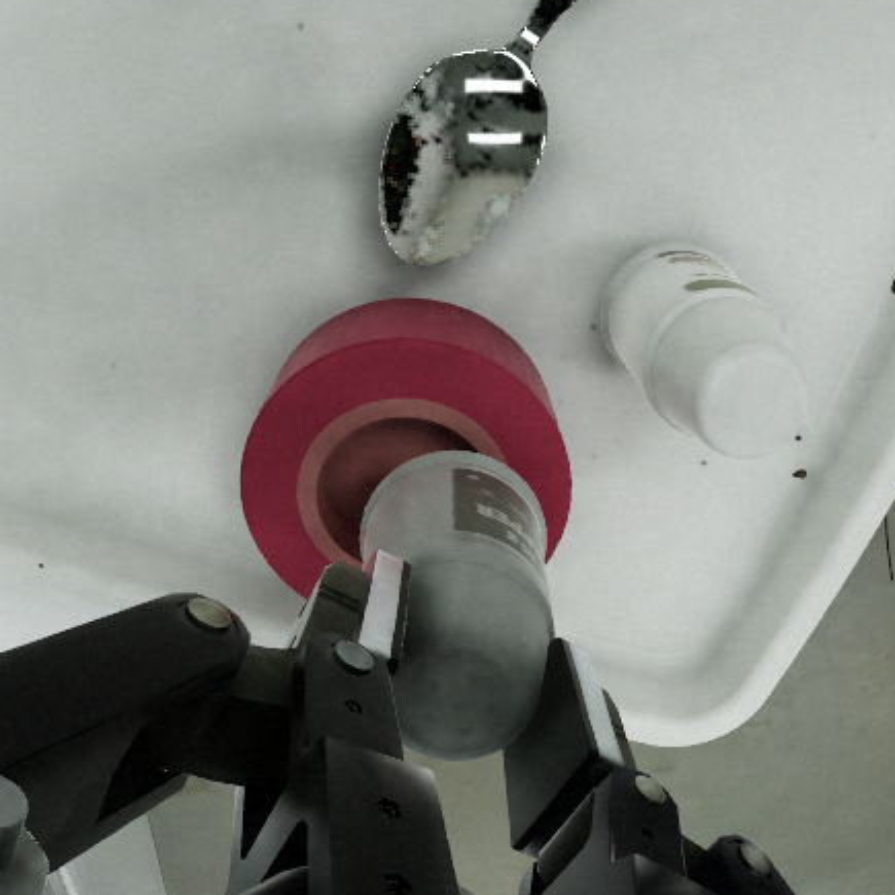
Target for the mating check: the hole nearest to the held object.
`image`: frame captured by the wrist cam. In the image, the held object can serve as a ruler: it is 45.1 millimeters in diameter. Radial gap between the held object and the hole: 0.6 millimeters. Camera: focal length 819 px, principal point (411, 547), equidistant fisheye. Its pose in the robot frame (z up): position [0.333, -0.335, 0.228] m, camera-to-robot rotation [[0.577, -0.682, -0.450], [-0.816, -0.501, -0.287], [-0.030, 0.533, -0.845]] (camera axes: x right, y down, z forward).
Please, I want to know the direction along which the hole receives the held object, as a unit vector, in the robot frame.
[0.00, 0.00, -1.00]
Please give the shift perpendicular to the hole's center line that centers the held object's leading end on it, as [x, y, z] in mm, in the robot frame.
[-5.9, 11.0, 0.0]
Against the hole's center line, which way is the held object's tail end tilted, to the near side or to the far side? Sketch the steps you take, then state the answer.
Leading end at (453, 538)
50 mm back along its center line: (454, 637)
If it were straight, that would be at (456, 674)
The difference has a component of 35.1 px to the near side
At about 4.03 px/mm, that's 35.1 / 4.03 = 8.7 mm
Its tail end leans asin(8.7 / 50) = 10° that way, so its leading end points to the far side
Answer: Near side
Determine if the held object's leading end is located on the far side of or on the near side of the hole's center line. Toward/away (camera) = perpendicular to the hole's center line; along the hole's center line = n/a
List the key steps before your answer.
Leading end at (453, 538), hole at (404, 499)
Gap along the axis ≈ 16.5 mm
Pushed straight in, it lands at (452, 505)
Its miss has a component of 4.9 px to the far side
Scale that way ≈ 3.36 px/mm
Offset = 4.9 / 3.36 = 1.5 mm
Answer: Far side
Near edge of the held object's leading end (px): (456, 449)
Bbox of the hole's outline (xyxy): [315, 417, 493, 573]
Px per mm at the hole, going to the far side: 3.4
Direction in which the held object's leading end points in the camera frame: [0.04, -0.38, 0.93]
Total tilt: 10°
